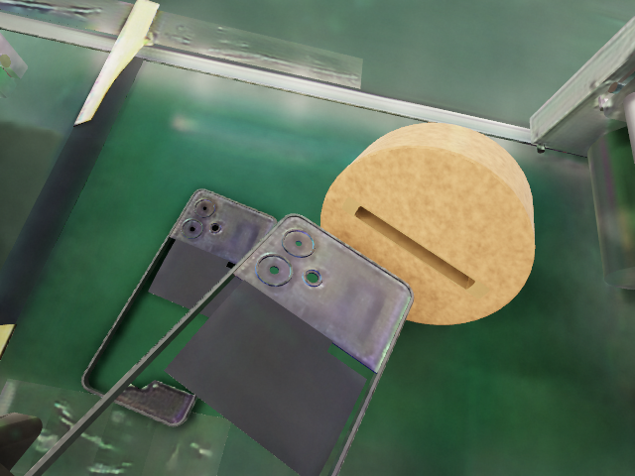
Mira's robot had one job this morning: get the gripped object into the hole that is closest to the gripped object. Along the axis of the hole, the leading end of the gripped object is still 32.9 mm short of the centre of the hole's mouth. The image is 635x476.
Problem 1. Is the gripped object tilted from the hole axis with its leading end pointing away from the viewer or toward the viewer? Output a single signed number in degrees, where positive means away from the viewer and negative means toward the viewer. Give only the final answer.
-8.6
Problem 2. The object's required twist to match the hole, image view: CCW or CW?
CW
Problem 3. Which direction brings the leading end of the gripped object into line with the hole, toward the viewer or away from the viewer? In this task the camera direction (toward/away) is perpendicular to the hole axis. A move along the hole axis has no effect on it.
Away
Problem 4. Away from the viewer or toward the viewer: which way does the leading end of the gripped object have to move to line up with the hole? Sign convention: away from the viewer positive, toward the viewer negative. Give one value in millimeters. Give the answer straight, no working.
3
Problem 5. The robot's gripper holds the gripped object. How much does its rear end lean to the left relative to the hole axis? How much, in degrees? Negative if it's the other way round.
1.2
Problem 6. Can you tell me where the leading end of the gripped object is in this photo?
(351, 250)
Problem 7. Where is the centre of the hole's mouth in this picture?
(412, 247)
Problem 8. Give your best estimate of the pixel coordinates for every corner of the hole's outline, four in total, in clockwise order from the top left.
(359, 205), (476, 281), (466, 290), (353, 215)
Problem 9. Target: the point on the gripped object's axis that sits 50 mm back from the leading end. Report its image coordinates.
(300, 324)
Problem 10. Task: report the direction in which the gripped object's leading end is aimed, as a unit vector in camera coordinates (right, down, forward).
[0.49, -0.60, 0.63]
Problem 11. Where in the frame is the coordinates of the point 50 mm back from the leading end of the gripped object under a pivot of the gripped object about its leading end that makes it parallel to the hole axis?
(306, 316)
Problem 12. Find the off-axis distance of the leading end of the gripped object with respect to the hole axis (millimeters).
28 mm
